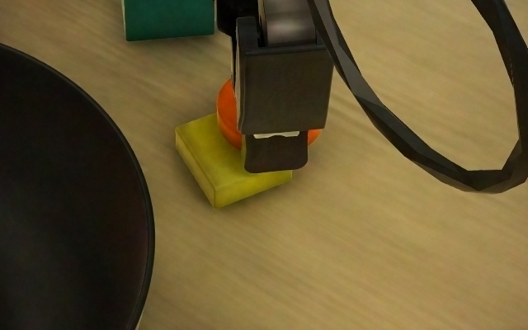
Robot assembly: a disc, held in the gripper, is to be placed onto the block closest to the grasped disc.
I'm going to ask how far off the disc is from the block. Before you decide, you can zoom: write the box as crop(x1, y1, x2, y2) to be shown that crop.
crop(100, 0, 400, 300)
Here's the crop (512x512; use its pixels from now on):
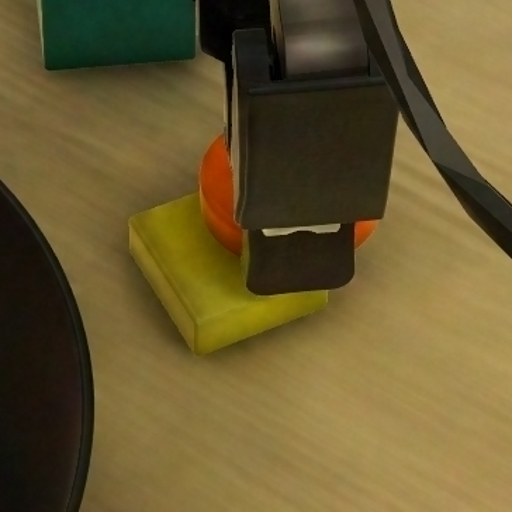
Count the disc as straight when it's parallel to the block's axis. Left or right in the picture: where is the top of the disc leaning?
Left
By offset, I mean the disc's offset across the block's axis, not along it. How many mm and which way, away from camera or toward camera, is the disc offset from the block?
9.5 mm away from the camera.
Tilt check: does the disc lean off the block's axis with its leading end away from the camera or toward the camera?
Toward
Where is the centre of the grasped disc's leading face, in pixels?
[291, 206]
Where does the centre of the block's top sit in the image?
[228, 243]
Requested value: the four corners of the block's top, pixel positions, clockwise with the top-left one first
[126, 215], [259, 166], [332, 272], [196, 324]
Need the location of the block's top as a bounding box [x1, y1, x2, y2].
[126, 166, 332, 324]
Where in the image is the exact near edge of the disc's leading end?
[289, 272]
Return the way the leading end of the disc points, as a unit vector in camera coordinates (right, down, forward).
[0.01, 0.68, 0.73]
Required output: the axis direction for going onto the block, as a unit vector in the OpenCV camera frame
[-0.03, 0.64, 0.77]
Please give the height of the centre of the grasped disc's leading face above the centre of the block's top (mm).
1.4
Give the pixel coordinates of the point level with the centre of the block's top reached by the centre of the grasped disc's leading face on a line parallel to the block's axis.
[291, 210]
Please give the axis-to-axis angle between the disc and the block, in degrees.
4
